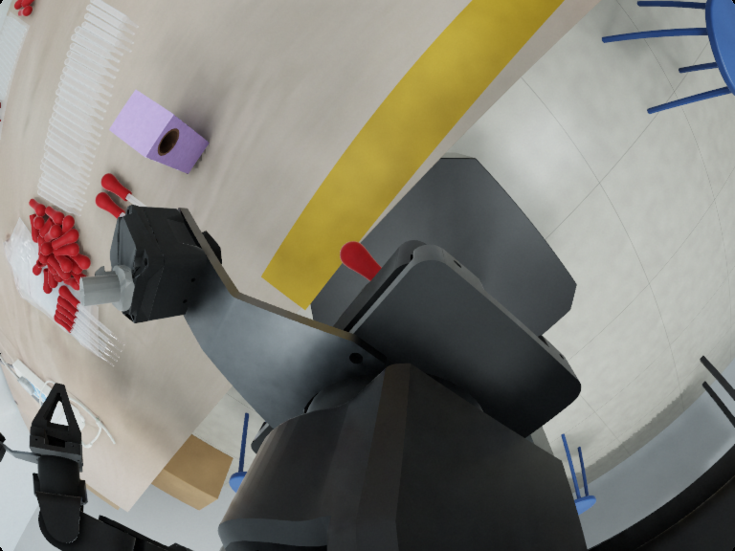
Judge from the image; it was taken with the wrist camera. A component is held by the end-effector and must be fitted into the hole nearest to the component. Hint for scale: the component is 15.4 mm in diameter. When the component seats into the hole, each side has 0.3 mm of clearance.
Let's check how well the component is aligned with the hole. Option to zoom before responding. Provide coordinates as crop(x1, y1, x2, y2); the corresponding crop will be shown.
crop(140, 0, 470, 330)
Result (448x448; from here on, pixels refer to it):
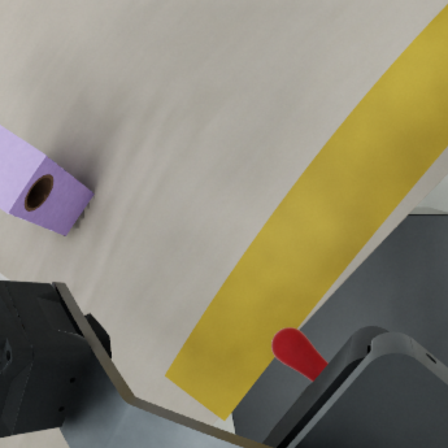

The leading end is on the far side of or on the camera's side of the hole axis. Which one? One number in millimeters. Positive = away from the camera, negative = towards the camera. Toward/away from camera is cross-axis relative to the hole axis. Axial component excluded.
-1

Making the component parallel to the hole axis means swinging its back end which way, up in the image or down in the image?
up

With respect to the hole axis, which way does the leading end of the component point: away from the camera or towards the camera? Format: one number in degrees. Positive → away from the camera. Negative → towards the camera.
18

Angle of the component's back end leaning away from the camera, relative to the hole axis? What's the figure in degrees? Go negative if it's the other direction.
-18

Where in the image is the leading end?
x=276, y=333

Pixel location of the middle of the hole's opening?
x=39, y=193

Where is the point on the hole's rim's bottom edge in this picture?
x=29, y=207

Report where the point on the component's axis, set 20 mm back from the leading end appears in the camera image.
x=311, y=364

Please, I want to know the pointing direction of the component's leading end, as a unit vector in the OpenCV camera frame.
[-0.75, -0.65, 0.08]

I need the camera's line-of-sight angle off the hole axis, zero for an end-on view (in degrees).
59°

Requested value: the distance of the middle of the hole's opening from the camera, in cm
21.2 cm
